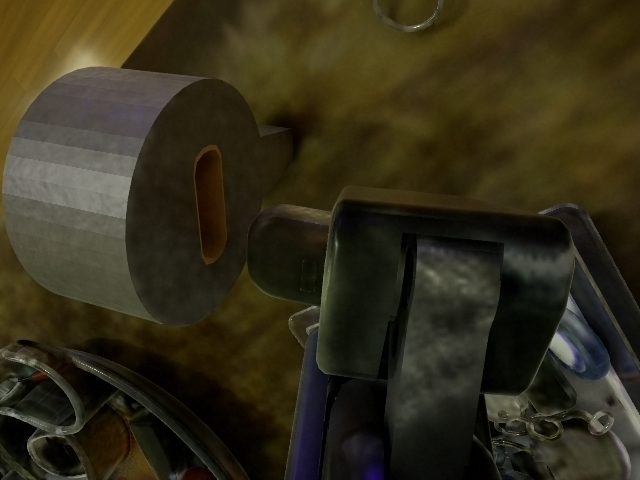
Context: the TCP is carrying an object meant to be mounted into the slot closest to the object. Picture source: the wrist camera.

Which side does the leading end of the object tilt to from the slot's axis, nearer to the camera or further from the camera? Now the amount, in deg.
Nearer, 8°
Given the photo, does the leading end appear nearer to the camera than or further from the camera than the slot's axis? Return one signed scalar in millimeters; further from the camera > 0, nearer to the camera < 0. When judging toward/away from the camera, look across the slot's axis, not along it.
11.9
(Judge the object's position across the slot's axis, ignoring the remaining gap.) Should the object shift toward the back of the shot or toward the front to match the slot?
Toward the front
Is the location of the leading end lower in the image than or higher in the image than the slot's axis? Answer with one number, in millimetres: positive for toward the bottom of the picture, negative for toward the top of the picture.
10.9
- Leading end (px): [248, 246]
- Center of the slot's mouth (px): [211, 206]
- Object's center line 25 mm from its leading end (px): [316, 259]
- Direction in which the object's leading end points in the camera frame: [-0.97, -0.18, 0.14]
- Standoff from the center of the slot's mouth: 10.8 mm
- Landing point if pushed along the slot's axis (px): [221, 240]
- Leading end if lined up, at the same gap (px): [239, 212]
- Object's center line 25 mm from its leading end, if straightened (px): [313, 260]
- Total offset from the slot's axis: 16.2 mm
